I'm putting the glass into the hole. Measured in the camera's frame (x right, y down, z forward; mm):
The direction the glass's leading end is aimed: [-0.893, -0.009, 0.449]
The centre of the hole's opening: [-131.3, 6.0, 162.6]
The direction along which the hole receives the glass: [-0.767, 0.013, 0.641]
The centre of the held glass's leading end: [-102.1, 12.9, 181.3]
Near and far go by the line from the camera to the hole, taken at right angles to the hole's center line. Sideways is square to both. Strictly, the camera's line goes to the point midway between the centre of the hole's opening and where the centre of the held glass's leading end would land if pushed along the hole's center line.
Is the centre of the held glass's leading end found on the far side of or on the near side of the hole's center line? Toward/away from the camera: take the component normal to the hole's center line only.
Far side

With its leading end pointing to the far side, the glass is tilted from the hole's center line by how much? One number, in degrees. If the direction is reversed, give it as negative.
-13

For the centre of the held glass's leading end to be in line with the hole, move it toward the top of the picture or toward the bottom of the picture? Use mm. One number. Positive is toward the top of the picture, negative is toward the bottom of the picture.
3.0
